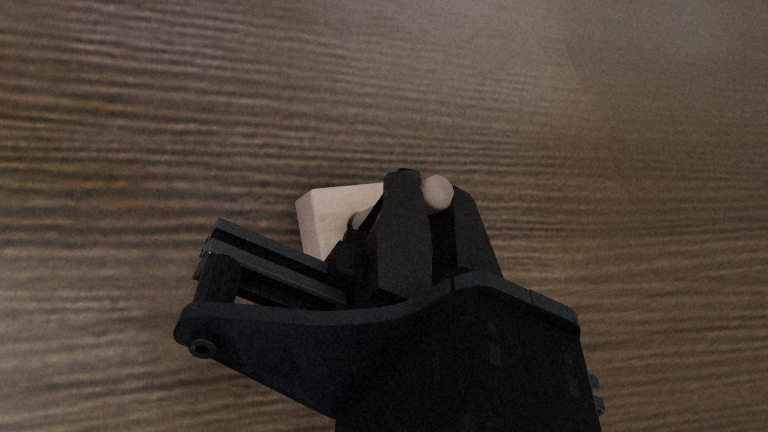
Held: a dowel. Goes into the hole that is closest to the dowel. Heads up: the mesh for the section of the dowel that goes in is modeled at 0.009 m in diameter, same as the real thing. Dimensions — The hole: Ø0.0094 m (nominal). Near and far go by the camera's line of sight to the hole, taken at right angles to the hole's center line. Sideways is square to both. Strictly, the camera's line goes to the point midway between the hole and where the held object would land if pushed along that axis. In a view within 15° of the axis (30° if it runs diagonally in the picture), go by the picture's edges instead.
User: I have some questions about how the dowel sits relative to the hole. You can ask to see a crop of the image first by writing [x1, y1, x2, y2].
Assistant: [310, 170, 410, 270]
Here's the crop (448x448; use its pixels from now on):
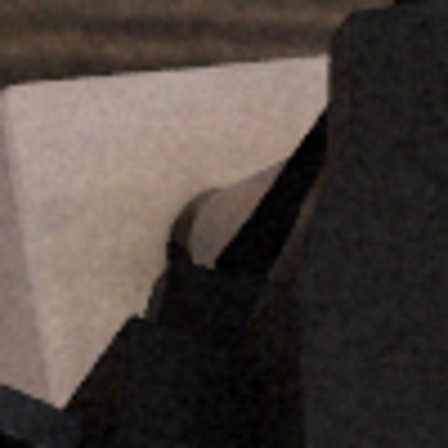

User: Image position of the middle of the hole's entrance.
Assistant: [234, 256]

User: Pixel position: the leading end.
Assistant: [249, 248]

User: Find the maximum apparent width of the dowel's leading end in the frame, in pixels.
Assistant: 128

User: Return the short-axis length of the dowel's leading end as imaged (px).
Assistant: 116

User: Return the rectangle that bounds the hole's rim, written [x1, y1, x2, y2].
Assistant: [171, 187, 299, 326]

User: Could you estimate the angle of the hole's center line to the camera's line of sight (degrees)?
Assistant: 27

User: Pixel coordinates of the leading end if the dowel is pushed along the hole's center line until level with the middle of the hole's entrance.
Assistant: [230, 257]

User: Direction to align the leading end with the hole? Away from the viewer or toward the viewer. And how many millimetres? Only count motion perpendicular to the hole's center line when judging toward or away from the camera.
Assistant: 0.3 mm away
